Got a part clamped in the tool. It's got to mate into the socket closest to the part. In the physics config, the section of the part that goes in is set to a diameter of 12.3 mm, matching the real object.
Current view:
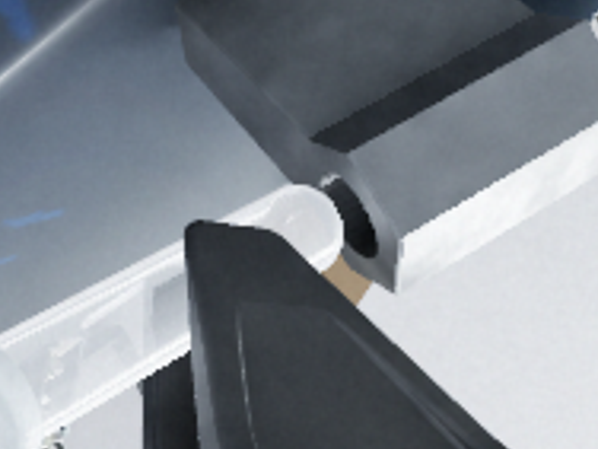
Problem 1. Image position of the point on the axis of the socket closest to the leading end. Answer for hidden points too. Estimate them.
(340, 220)
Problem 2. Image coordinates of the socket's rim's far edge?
(333, 223)
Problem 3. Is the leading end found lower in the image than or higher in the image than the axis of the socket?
Higher
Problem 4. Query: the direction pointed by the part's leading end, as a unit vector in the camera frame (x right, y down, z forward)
[0.72, -0.41, 0.56]
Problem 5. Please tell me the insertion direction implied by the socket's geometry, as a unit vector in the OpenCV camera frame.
[0.84, -0.48, 0.25]
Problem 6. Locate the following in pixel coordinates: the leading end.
(325, 215)
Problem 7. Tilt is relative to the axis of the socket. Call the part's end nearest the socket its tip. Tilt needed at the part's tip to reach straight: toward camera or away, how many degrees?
Toward, 19°
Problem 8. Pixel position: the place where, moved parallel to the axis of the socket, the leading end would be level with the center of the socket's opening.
(333, 210)
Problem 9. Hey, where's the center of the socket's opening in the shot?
(348, 215)
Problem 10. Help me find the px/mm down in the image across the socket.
7.5
